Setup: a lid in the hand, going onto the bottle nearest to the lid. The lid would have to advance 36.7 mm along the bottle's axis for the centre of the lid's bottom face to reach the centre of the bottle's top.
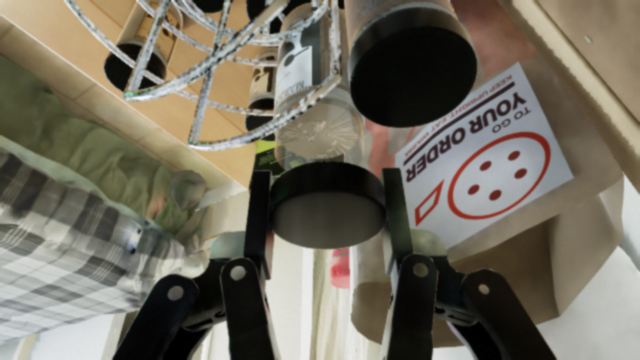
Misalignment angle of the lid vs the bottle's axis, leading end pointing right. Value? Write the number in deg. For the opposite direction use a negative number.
0
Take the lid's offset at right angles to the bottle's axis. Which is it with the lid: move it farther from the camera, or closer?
Move it farther from the camera, 2.9 mm.
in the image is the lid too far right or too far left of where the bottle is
too far right
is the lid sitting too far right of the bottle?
yes
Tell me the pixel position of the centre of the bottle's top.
(319, 133)
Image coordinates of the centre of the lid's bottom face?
(326, 196)
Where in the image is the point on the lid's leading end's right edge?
(383, 195)
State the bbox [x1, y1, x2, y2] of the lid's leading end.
[269, 160, 384, 225]
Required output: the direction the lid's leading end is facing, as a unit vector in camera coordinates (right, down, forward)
[-0.01, -0.80, 0.60]
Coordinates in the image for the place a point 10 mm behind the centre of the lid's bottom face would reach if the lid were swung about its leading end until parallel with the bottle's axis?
(327, 218)
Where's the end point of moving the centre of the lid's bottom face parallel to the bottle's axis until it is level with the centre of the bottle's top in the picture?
(324, 129)
